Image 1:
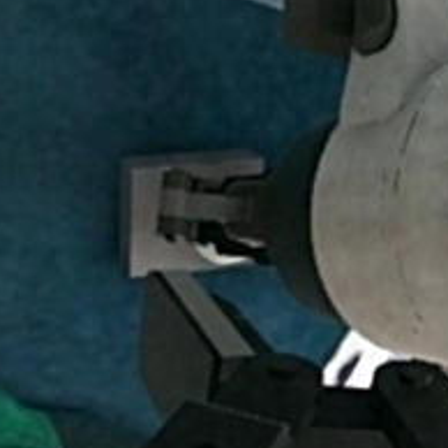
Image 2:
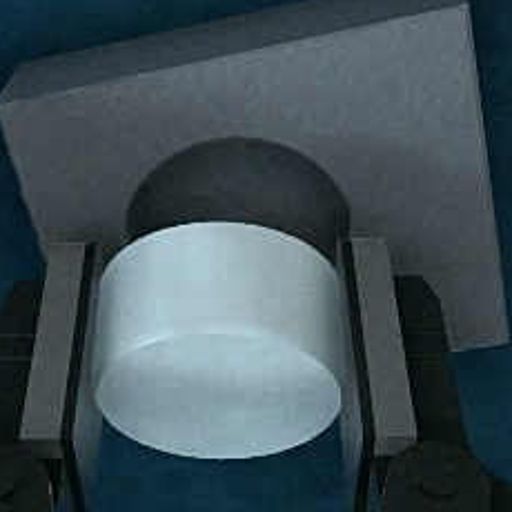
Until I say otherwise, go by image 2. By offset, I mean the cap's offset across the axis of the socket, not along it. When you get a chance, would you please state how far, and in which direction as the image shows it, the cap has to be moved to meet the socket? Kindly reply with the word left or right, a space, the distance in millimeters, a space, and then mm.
right 2.4 mm
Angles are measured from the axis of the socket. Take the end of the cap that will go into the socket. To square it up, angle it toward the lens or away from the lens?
Away from the lens
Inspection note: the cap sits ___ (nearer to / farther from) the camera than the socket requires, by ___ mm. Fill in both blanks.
Nearer to, 0.6 mm
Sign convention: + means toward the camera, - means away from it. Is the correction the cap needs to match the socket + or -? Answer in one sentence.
The correction is -.
